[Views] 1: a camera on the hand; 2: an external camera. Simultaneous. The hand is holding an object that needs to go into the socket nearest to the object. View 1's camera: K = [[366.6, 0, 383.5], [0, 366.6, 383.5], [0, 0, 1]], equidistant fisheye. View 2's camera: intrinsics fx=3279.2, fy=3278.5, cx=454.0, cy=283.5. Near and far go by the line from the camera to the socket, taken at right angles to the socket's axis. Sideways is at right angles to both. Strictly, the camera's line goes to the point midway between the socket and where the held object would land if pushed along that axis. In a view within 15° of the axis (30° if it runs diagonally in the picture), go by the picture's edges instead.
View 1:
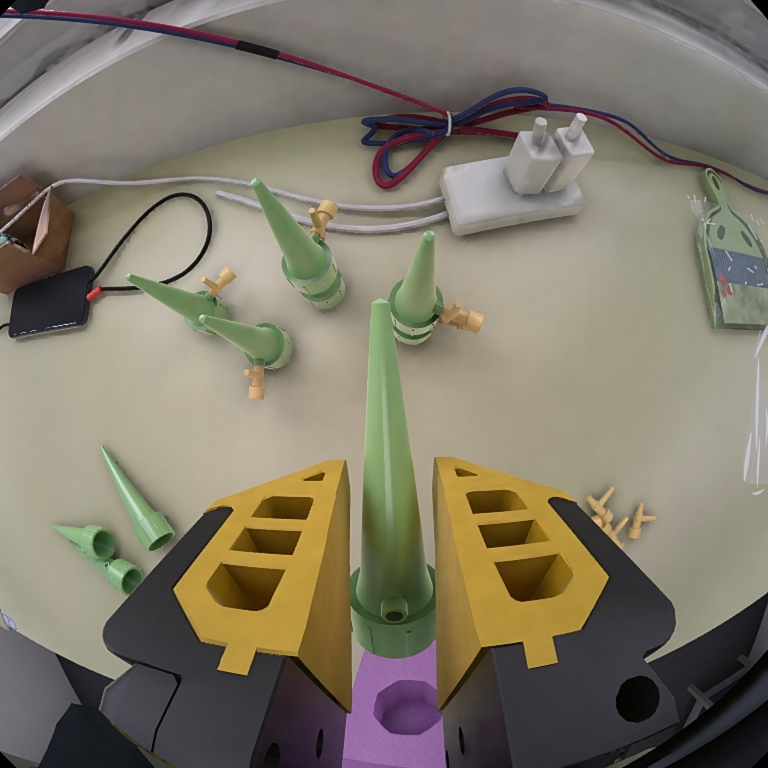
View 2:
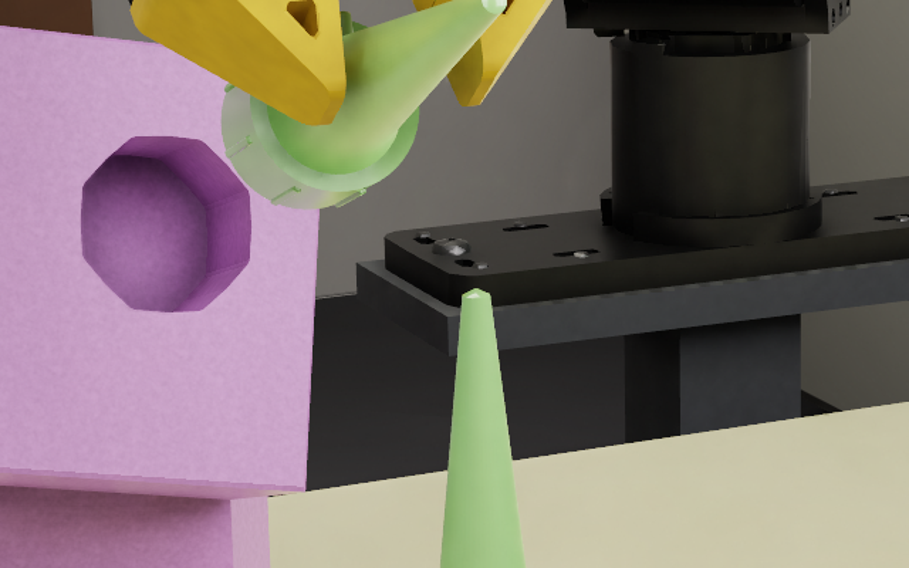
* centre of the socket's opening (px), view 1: [408, 706]
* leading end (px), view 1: [396, 623]
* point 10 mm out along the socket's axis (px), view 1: [407, 699]
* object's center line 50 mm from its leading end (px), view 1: [391, 513]
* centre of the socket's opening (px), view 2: [166, 224]
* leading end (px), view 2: [303, 125]
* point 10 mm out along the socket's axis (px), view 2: [181, 218]
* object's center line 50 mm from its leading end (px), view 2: [386, 70]
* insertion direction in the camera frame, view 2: [-0.37, 0.09, 0.93]
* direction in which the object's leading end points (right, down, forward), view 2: [-0.31, 0.13, 0.94]
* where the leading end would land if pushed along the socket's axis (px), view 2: [159, 186]
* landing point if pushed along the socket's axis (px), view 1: [410, 718]
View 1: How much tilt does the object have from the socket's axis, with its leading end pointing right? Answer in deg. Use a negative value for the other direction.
-3
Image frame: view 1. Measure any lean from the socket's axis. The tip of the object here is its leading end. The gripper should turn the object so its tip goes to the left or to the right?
So the tip goes to the right.
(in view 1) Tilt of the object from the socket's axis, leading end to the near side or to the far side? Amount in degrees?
far side, 3°
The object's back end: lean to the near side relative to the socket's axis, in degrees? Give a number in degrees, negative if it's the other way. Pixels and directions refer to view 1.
3
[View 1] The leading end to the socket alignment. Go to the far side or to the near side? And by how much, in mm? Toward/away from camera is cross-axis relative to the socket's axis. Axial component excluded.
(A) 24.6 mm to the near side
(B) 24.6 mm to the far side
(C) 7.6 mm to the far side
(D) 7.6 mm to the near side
C
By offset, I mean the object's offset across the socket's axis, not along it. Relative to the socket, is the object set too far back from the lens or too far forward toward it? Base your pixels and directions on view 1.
Too far forward toward the lens, 7.6 mm.
